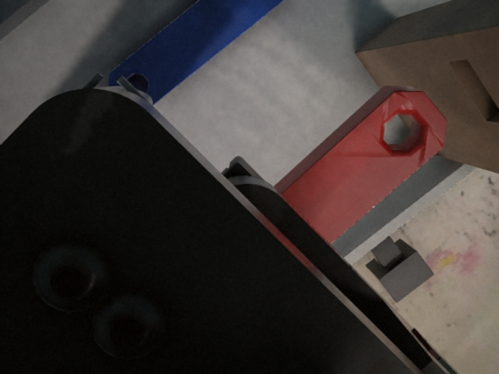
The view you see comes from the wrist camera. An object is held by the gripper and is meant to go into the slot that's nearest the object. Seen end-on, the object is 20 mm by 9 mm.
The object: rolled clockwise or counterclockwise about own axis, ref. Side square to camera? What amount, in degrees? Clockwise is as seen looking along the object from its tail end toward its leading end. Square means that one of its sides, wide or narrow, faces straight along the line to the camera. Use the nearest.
22° clockwise

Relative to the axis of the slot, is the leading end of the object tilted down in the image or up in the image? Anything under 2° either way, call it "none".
Up

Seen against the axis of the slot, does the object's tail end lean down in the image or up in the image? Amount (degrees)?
3° down

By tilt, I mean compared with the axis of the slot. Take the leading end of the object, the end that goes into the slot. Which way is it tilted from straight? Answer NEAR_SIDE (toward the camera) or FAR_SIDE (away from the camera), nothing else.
NEAR_SIDE

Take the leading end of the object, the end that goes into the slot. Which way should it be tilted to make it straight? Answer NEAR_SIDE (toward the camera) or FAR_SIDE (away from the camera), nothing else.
FAR_SIDE

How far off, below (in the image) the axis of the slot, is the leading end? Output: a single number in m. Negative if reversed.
-0.0058

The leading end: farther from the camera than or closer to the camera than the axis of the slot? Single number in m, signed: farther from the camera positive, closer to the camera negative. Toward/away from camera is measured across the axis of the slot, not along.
-0.0153

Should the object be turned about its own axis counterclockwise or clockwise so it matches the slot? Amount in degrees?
3° counterclockwise

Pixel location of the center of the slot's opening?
(477, 91)

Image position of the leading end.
(428, 102)

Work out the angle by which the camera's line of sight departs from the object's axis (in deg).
81

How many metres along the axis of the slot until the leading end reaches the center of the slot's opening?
0.0172 m

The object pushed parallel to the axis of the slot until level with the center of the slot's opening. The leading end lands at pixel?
(483, 59)

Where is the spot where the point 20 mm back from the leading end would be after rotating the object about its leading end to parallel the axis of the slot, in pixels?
(366, 151)
